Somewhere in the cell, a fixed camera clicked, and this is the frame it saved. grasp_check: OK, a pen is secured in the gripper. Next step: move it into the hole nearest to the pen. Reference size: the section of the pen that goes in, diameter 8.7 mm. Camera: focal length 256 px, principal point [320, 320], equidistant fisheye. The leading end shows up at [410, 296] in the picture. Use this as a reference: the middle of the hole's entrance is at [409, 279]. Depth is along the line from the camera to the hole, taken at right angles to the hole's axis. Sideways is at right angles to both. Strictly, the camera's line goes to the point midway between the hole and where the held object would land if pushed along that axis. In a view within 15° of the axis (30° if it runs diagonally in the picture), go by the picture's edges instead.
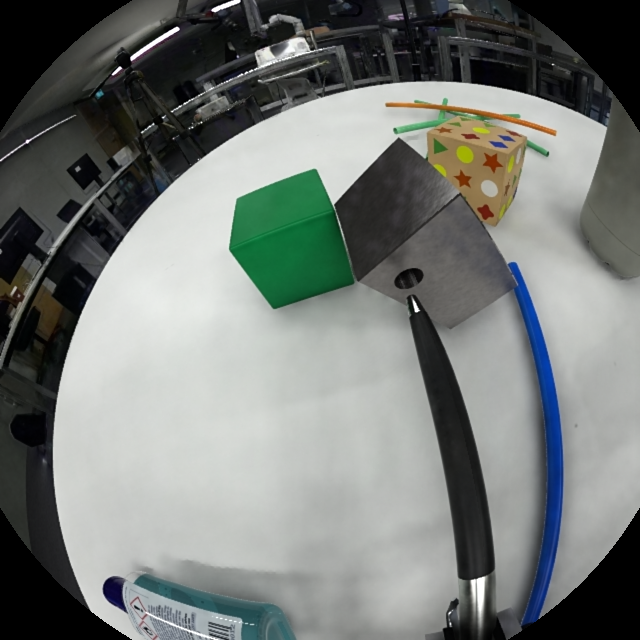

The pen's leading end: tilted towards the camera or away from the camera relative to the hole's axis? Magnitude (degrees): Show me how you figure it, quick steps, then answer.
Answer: Leading end at [410, 296]
50 mm back along its center line: [463, 472]
If it were straight, that would be at [463, 471]
The difference has a component of 0.4 px towards the camera
At about 0.52 px/mm, that's 0.4 / 0.52 = 0.8 mm
Its tail end leans asin(0.8 / 50) = 1° that way, so its leading end points away from the camera
Answer: 1 degree away
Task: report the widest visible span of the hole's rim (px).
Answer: 31
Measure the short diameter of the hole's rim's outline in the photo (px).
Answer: 19
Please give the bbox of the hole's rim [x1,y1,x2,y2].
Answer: [394, 268, 423, 289]
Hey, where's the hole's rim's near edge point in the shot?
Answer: [405, 269]
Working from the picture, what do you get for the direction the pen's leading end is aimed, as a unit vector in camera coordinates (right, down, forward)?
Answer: [-0.11, -0.82, 0.56]
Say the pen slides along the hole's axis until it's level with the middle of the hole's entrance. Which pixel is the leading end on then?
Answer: [403, 279]
